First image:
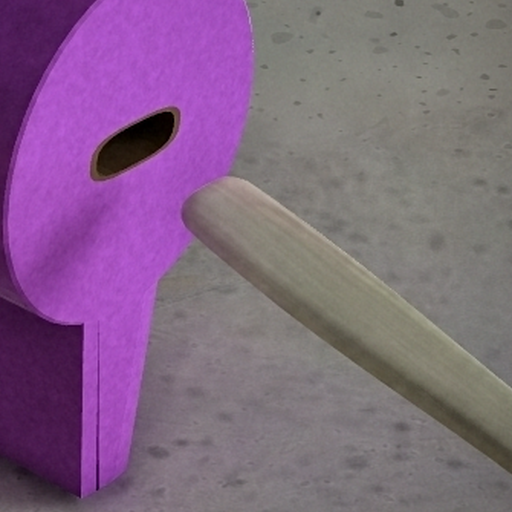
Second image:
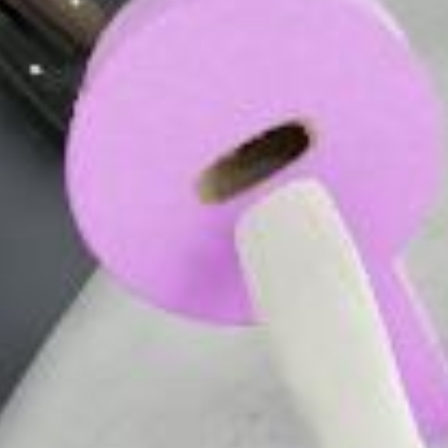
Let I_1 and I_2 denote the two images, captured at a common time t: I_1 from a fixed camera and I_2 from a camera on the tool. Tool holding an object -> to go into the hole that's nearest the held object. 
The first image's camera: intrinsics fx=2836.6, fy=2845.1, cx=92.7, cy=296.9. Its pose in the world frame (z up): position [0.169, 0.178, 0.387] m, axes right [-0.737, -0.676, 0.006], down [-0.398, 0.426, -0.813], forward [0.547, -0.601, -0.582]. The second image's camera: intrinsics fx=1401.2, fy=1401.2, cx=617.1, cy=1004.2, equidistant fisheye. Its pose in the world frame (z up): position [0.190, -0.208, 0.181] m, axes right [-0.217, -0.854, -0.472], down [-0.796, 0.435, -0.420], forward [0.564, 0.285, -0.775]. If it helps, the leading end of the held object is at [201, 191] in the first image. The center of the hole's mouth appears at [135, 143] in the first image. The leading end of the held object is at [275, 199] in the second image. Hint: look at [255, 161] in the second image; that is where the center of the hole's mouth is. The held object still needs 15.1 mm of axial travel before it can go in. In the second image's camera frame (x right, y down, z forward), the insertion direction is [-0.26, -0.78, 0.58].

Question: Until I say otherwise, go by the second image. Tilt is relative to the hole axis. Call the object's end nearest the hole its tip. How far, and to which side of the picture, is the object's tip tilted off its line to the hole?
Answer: 5° to the left
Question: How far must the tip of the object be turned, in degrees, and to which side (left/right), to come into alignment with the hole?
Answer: 5 degrees, right
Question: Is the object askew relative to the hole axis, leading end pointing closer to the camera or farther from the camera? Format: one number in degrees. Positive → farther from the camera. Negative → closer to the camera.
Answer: -14
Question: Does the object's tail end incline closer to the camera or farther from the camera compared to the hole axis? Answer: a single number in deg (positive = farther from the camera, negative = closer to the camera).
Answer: 14
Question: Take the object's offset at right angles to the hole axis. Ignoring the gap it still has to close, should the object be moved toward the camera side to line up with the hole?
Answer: Yes
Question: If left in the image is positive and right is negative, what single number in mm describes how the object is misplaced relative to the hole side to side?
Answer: -3 mm
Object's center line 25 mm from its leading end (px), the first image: [303, 272]
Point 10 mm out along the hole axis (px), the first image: [178, 162]
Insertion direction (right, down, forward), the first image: [-0.77, -0.38, 0.52]
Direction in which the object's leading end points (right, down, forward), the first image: [-0.72, -0.59, 0.37]
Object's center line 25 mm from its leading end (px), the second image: [301, 272]
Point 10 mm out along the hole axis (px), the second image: [257, 176]
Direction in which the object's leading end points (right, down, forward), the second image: [-0.34, -0.87, 0.35]
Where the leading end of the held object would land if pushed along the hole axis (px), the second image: [271, 175]
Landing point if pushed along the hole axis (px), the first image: [137, 162]
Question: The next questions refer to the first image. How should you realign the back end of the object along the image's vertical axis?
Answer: Tilt it up
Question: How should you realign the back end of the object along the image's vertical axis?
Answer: Tilt it up
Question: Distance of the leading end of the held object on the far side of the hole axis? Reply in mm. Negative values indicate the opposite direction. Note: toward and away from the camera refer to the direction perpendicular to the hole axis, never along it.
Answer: 3
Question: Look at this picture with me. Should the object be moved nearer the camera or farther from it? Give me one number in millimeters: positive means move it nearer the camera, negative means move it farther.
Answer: +3 mm
